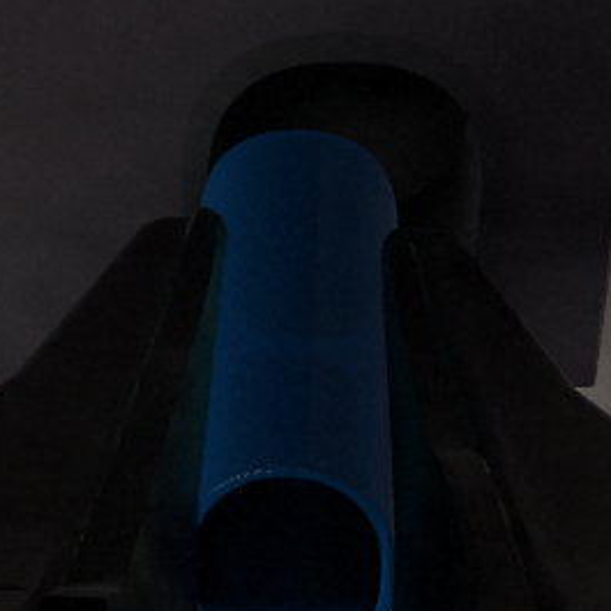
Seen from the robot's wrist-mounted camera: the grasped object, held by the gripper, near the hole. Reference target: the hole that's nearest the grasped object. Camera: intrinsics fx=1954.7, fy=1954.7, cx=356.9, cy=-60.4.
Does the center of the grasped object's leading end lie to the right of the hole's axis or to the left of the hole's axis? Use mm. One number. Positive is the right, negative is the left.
-3.6
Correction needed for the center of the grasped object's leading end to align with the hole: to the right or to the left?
Right
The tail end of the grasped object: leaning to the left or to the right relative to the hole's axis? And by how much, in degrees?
Left, 0.3°
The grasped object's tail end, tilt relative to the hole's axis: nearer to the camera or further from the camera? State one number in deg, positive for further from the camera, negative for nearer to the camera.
-0.3
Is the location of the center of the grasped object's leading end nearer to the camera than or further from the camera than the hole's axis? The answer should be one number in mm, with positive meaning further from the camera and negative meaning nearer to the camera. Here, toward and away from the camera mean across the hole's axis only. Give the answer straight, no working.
+3.9
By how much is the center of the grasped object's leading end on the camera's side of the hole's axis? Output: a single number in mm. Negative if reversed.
-3.9
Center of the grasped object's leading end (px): (299, 244)
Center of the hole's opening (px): (344, 208)
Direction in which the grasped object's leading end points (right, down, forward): [0.00, -0.64, 0.77]
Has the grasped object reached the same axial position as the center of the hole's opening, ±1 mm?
Yes
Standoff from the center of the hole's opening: 0.6 mm
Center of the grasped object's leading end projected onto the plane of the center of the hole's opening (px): (299, 239)
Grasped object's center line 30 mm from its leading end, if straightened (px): (289, 571)
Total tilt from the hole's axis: 0.4°
